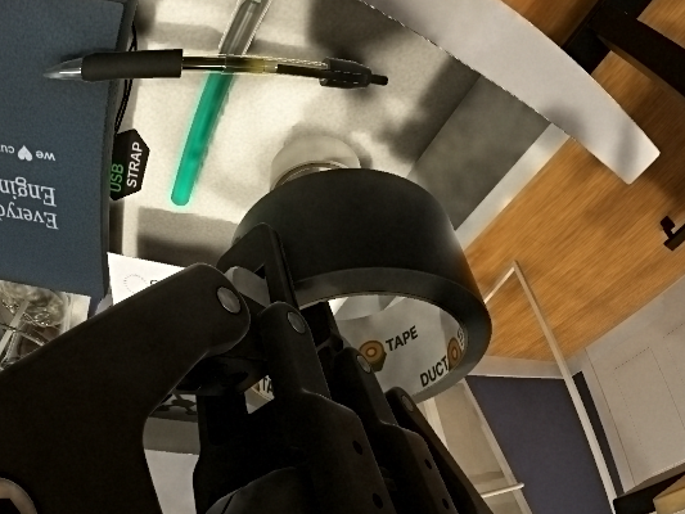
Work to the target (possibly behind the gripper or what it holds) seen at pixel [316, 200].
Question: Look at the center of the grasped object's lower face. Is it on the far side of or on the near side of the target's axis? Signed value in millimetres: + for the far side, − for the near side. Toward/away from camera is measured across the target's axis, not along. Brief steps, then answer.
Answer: Leading end at (343, 265), target at (316, 200)
Gap along the axis ≈ 40.7 mm
Pushed straight on, it lands at (335, 201)
Its miss has a component of 3.5 px to the far side
Scale that way ≈ 1.52 px/mm
Offset = 3.5 / 1.52 = 2.3 mm
=> 2.3
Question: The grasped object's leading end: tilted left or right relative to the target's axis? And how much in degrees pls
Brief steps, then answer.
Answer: Leading end at (343, 265)
30 mm back along its center line: (350, 322)
If it were straight, that would be at (352, 325)
The difference has a component of 1.5 px left
At about 2.65 px/mm, that's 1.5 / 2.65 = 0.6 mm
Its back end leans asin(0.6 / 30) = 1° that way, so its leading end points right
=> right, 1°
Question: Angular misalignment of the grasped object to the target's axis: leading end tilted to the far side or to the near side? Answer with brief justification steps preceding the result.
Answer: If it were straight, the grasped object would be seen about 51° from end-on
It's seen about 46° from end-on
Its back end leans 51 - 46 = 5° to the near side, so its leading end points to the far side
=> far side
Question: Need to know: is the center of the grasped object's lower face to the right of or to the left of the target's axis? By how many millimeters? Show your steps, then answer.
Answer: Leading end at (343, 265), target at (316, 200)
Gap along the axis ≈ 40.7 mm
Pushed straight on, it lands at (335, 201)
Its miss has a component of 18.1 px right
Scale that way ≈ 2.04 px/mm
Offset = 18.1 / 2.04 = 8.9 mm
=> right, 8.9 mm
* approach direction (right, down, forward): [-0.17, -0.80, 0.58]
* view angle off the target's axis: 41°
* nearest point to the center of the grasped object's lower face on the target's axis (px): (322, 264)
